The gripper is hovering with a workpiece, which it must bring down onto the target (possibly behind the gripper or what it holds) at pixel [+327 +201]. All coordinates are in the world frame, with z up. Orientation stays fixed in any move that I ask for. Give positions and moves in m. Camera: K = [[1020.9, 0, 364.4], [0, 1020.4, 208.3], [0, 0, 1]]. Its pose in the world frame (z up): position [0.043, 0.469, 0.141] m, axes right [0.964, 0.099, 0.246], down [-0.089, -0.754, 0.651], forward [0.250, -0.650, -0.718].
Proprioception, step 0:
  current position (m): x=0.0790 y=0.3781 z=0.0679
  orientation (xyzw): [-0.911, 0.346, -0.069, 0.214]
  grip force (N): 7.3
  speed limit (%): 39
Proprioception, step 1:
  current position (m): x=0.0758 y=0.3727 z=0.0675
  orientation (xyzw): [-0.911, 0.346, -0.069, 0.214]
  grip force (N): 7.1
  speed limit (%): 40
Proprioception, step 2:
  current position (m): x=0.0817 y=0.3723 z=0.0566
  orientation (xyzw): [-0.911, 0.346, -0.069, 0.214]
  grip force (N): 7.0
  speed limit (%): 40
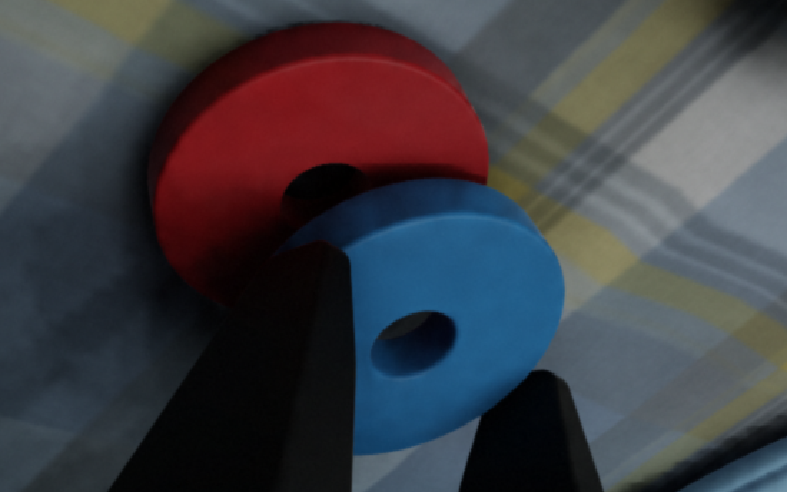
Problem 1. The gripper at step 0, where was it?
x=0.0790 y=0.3781 z=0.0679
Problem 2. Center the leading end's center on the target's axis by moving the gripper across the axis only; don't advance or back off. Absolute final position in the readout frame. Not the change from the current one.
x=0.0722 y=0.3879 z=0.0566
